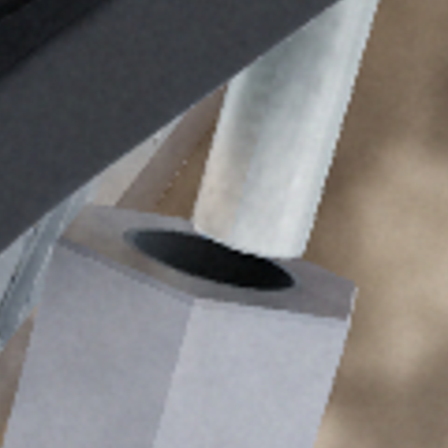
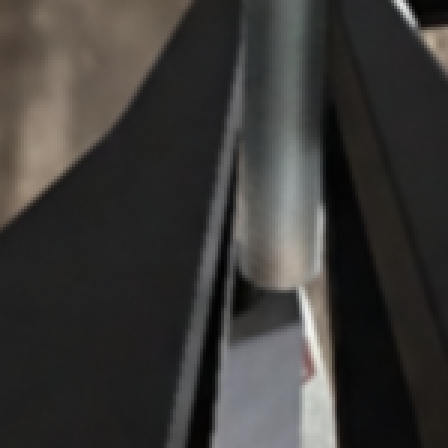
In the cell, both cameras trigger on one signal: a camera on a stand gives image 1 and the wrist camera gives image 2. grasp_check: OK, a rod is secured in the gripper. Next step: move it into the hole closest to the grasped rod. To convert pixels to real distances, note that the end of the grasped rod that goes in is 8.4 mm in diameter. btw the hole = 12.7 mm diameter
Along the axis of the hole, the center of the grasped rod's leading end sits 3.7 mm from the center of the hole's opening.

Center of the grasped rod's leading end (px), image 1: (244, 245)
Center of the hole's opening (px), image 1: (213, 259)
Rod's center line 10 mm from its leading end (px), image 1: (283, 111)
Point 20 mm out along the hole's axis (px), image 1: (286, 1)
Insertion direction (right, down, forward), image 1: [-0.28, 0.91, 0.30]
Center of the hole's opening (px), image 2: (197, 287)
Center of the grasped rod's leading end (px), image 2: (278, 272)
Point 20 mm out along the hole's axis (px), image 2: (196, 137)
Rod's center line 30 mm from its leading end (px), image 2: (288, 29)
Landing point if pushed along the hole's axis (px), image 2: (278, 298)
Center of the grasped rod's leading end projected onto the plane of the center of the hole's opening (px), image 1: (231, 293)

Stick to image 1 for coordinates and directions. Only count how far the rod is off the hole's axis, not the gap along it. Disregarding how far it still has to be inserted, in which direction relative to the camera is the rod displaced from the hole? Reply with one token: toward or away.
toward

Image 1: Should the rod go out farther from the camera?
Yes

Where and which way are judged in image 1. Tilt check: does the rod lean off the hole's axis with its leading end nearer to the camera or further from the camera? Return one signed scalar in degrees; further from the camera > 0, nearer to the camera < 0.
1

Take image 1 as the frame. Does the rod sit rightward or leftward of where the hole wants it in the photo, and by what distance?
Rightward, 2 mm

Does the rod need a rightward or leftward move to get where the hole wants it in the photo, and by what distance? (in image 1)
Leftward, 2 mm

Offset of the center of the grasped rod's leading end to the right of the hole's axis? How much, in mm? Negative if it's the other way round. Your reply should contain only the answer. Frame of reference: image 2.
9

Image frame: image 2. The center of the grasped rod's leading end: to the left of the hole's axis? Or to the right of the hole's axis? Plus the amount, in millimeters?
Right, 9 mm
